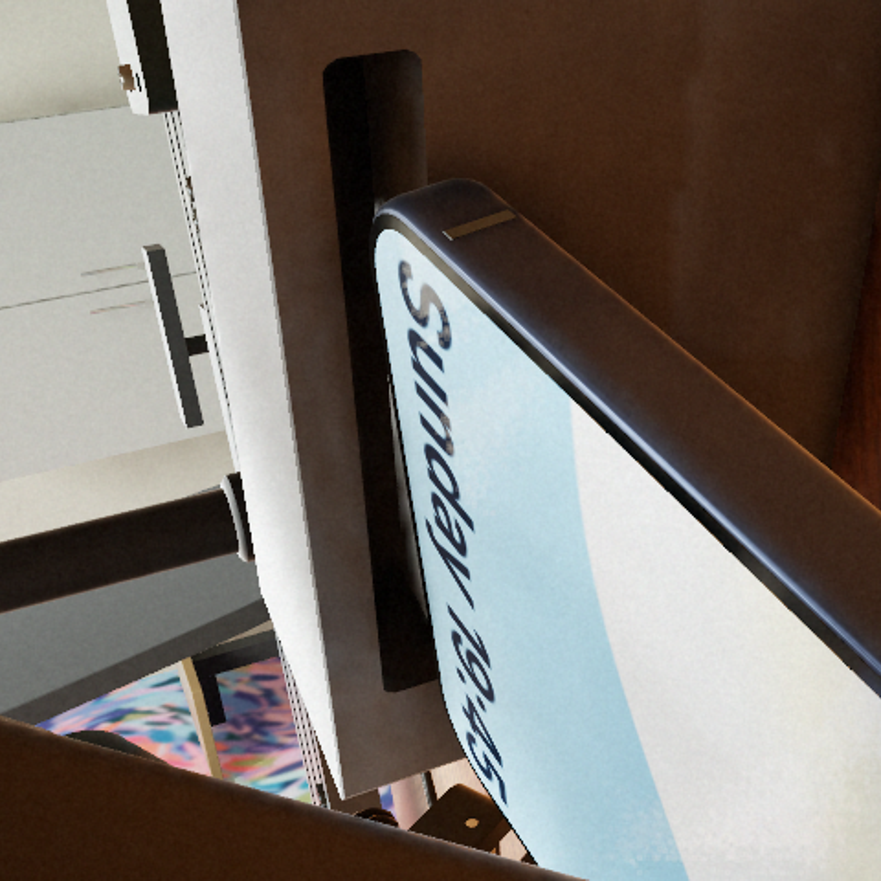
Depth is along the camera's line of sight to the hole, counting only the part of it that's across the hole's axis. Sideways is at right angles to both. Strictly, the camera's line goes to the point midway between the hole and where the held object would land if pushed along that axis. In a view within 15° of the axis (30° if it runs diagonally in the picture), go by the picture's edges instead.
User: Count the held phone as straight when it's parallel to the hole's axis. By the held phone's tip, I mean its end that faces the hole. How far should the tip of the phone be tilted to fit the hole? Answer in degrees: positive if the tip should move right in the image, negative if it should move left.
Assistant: +6°
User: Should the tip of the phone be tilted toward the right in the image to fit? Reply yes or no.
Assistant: yes
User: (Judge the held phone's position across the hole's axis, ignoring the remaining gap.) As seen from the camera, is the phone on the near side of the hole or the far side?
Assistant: far
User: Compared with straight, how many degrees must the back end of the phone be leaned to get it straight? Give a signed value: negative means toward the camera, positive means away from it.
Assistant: -4°
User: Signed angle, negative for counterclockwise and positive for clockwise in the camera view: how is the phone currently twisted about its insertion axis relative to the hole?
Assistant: -5°
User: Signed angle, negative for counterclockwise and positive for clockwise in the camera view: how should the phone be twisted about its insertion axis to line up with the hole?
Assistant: 5°
